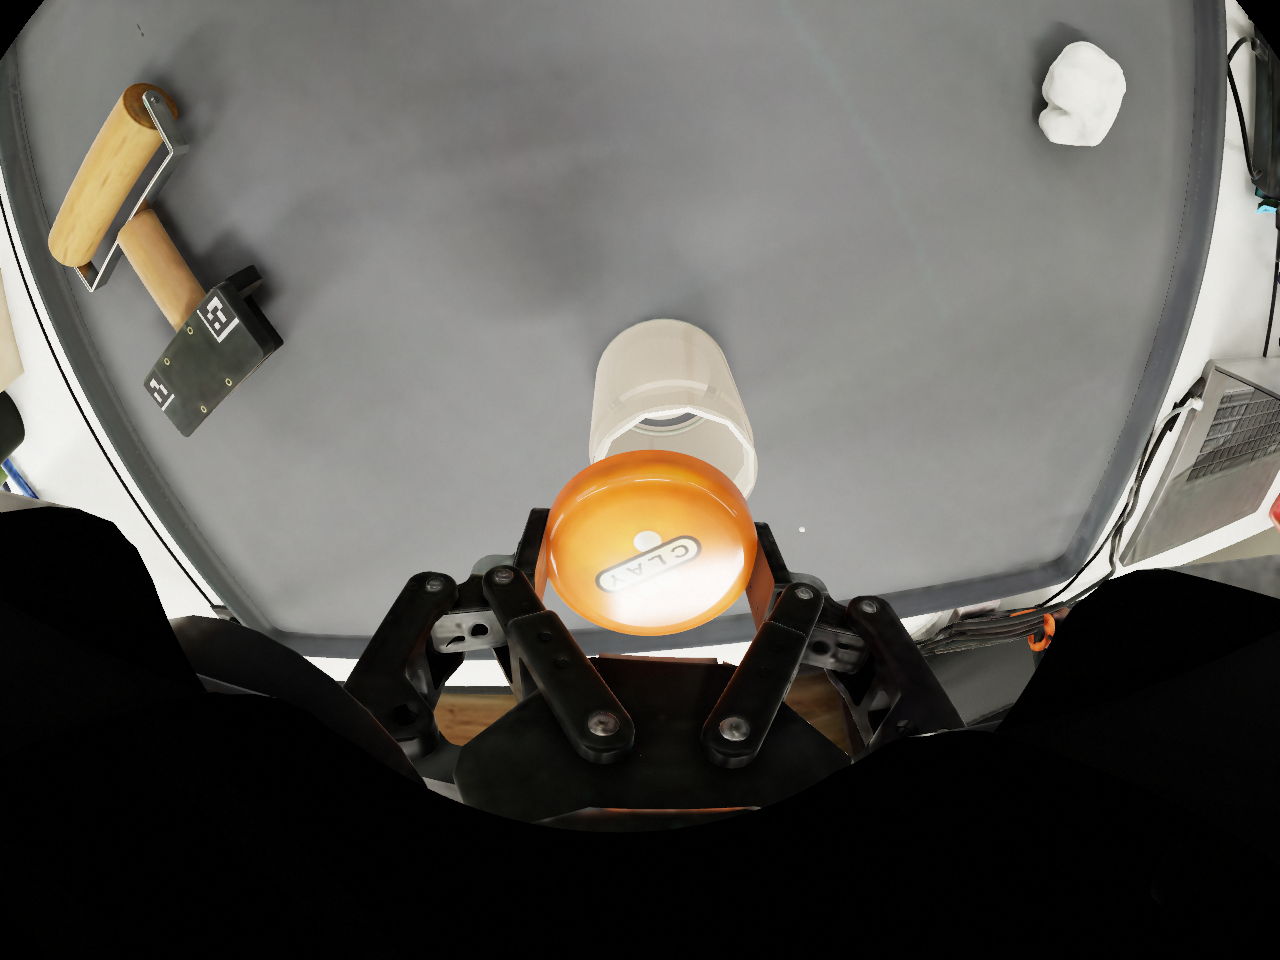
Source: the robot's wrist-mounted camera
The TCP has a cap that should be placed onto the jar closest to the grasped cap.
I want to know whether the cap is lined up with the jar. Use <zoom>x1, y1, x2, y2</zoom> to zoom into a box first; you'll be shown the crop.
<zoom>460, 320, 900, 760</zoom>
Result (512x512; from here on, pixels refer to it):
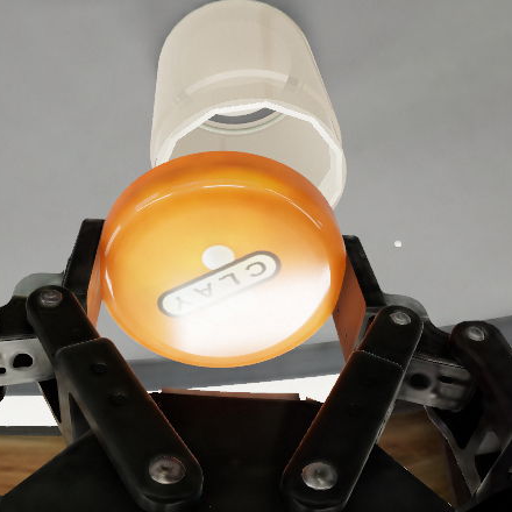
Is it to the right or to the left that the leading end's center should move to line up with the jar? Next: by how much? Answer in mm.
Right, 12 mm
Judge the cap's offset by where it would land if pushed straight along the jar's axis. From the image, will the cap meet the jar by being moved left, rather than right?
No
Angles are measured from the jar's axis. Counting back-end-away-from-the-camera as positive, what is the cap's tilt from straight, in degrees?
-8 degrees
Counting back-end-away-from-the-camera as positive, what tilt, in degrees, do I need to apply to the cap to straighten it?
8 degrees
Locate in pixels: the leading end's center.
(221, 256)
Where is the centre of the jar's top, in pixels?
(251, 183)
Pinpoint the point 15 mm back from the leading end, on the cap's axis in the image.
(222, 288)
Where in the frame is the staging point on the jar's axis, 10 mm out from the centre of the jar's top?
(253, 202)
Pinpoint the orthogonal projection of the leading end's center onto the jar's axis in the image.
(259, 254)
